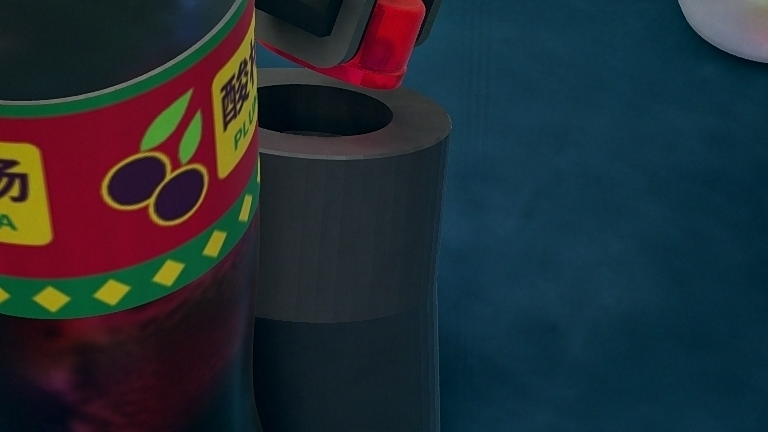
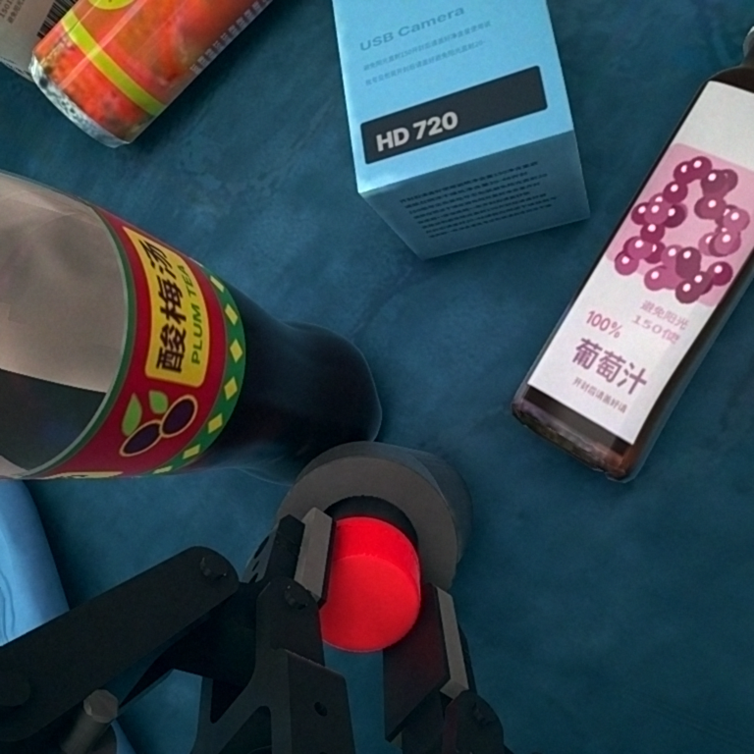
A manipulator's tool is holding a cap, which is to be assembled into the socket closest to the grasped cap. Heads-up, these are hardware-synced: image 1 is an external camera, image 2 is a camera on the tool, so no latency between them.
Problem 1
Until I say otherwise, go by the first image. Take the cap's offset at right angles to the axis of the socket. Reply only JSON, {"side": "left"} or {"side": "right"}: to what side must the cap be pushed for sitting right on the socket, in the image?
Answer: {"side": "left"}
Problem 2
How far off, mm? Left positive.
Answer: -2 mm
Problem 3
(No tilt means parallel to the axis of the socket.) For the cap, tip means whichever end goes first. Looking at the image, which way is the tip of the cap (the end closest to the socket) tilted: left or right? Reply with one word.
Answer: left
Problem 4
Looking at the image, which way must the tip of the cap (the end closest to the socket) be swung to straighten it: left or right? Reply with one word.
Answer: right
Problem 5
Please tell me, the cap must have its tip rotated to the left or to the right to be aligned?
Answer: To the right.
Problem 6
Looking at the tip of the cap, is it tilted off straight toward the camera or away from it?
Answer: Toward
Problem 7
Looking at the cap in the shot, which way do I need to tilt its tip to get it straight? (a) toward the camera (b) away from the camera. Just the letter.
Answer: b
